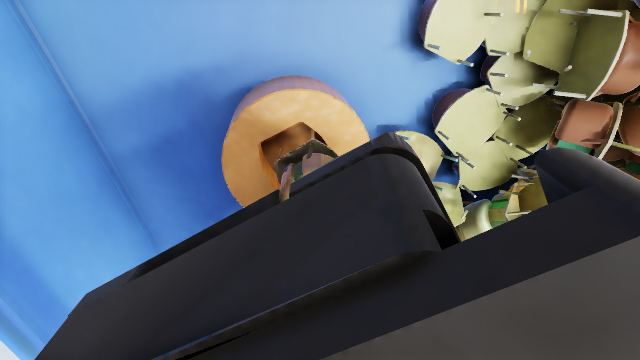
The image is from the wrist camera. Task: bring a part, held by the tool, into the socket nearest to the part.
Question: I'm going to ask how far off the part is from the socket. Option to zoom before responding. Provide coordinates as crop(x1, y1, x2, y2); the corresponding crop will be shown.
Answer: crop(180, 0, 390, 210)
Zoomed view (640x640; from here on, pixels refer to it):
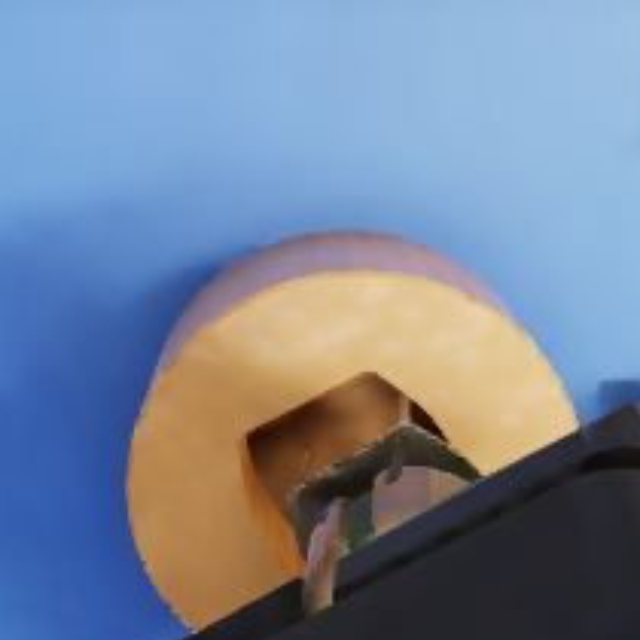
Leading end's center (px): [411, 503]
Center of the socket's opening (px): [361, 502]
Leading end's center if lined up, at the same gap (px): [362, 506]
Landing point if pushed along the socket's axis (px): [410, 499]
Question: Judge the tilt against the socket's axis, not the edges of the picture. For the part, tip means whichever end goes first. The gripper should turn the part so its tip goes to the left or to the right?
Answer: So the tip goes to the left.
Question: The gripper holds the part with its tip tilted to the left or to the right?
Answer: The tip is tilted to the right.
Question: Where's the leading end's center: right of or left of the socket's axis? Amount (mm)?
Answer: Right, 7 mm
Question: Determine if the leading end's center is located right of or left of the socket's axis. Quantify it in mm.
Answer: Right, 7 mm
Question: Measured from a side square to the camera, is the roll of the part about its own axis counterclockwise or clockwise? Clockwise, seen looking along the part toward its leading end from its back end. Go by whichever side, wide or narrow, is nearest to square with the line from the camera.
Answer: Counterclockwise
